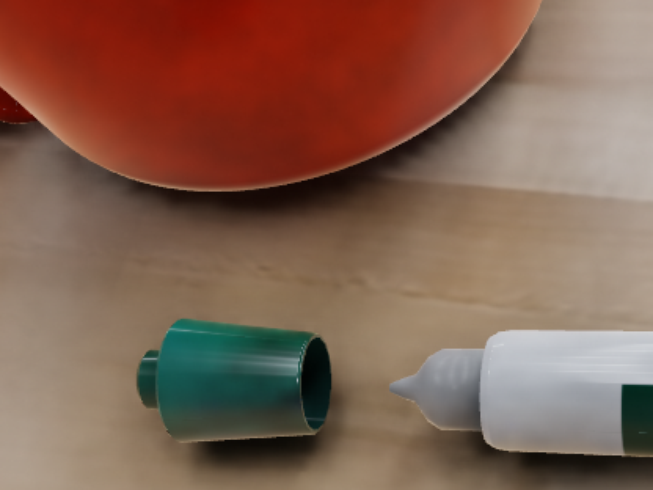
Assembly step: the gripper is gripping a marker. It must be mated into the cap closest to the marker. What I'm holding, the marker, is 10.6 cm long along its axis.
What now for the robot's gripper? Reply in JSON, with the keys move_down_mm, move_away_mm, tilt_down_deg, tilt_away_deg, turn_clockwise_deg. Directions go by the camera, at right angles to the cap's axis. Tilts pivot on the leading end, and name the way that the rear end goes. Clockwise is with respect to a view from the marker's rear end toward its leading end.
{"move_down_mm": -0.4, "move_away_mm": 0.3, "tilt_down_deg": 0, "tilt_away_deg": 0, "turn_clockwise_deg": 0}
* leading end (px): (390, 387)
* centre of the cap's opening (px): (316, 383)
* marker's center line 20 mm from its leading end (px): (524, 391)
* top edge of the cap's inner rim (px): (317, 336)
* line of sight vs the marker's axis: 74.8 degrees
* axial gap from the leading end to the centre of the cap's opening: 11.6 mm
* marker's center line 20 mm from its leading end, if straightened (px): (524, 391)
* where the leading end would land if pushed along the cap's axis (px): (315, 385)
